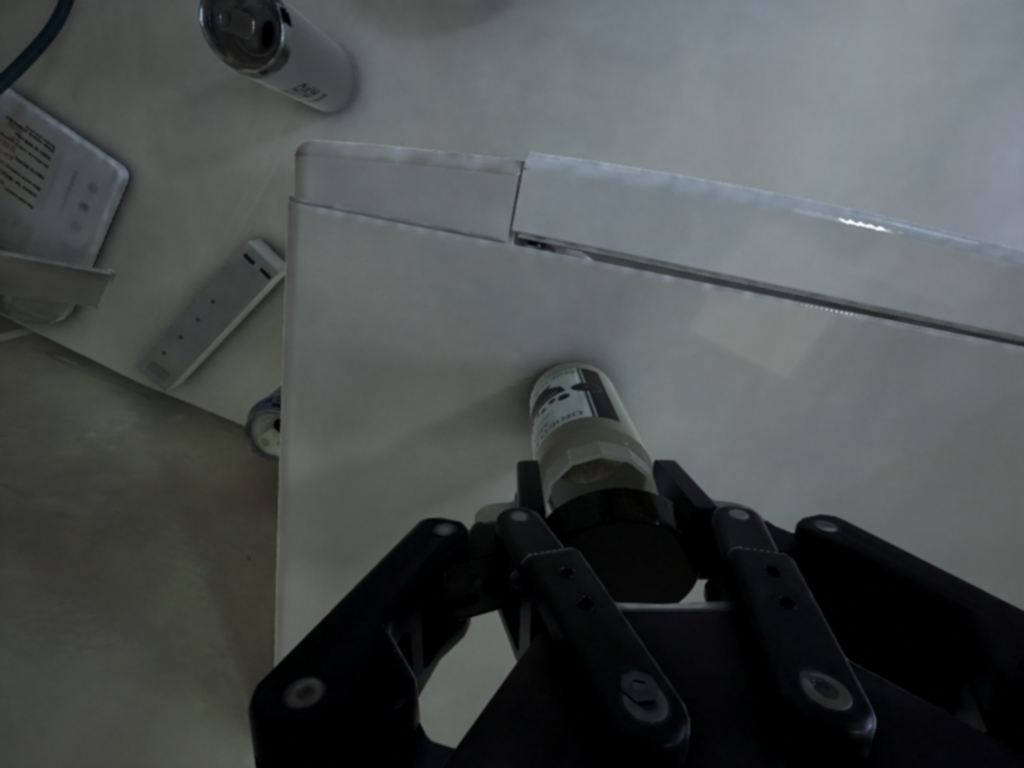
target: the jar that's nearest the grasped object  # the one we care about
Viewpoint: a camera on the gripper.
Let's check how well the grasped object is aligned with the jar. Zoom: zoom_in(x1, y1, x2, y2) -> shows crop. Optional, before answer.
zoom_in(500, 420, 780, 700)
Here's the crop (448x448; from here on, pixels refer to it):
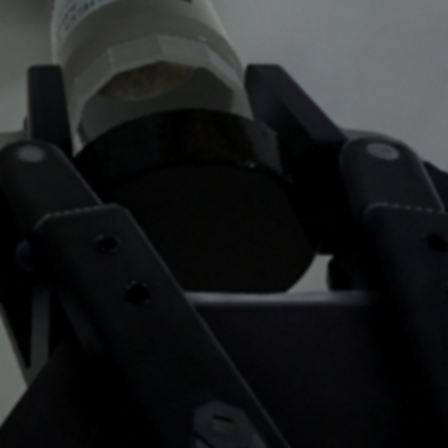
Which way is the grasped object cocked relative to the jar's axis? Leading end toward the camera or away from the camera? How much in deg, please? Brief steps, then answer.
Leading end at [177, 197]
10 mm back along its center line: [188, 243]
If it were straight, that would be at [188, 236]
The difference has a component of 8.4 px away from the camera
At about 4.63 px/mm, that's 8.4 / 4.63 = 1.8 mm
Its tail end leans asin(1.8 / 10) = 10° that way, so its leading end points toward the camera
So: Toward, 10°
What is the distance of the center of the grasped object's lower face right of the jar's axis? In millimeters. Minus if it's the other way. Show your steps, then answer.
Leading end at [177, 197], jar at [161, 137]
Gap along the axis ≈ 19.1 mm
Pushed straight on, it lands at [160, 135]
Its miss has a component of 0.3 px left
Scale that way ≈ 4.89 px/mm
Offset = 0.3 / 4.89 = 0.1 mm
So: -0.1
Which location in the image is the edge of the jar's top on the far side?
[181, 210]
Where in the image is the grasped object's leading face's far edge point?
[198, 270]
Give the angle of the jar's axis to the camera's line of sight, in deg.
36°
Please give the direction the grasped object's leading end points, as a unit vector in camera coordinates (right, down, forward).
[-0.01, -0.52, 0.85]
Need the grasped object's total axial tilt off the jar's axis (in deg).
11°
